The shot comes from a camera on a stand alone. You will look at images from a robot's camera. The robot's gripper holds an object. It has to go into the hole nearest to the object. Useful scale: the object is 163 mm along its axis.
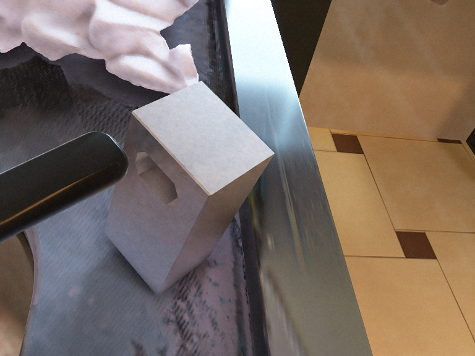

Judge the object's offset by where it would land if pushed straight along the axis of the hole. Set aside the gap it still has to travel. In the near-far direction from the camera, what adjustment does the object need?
Move it nearer the camera.
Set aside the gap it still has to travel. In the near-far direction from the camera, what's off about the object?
It's too far from the camera.
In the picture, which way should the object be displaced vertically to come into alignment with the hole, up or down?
Down
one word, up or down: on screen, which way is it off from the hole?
up
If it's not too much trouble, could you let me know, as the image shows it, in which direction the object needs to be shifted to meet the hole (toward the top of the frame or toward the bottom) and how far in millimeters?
Toward the bottom of the frame, 13.3 mm
